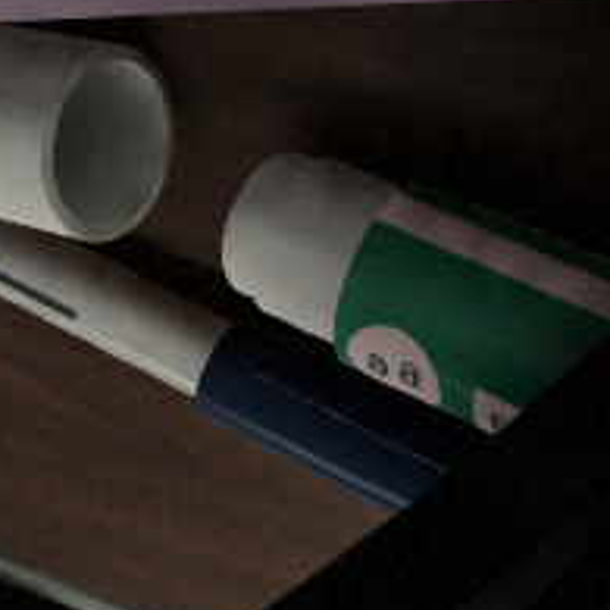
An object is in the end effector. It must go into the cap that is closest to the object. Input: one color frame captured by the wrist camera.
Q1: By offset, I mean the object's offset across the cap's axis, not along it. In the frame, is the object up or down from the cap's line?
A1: It's down from the line in the frame.
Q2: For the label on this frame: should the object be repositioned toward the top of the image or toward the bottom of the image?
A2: Top
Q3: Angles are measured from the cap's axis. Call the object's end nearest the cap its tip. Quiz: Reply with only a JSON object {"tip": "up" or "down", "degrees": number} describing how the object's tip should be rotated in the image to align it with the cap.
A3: {"tip": "down", "degrees": 10}
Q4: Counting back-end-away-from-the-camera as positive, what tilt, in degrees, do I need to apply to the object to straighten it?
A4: -9 degrees
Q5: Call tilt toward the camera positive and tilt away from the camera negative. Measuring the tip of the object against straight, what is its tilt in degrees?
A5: +9°
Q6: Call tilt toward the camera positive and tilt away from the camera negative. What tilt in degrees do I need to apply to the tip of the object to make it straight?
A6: -9°
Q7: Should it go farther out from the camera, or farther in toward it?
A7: Farther in toward the camera, 9 mm.
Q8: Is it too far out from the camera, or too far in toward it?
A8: Too far out from the camera, 9 mm.
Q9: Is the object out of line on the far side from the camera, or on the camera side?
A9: On the far side from the camera, 9 mm.
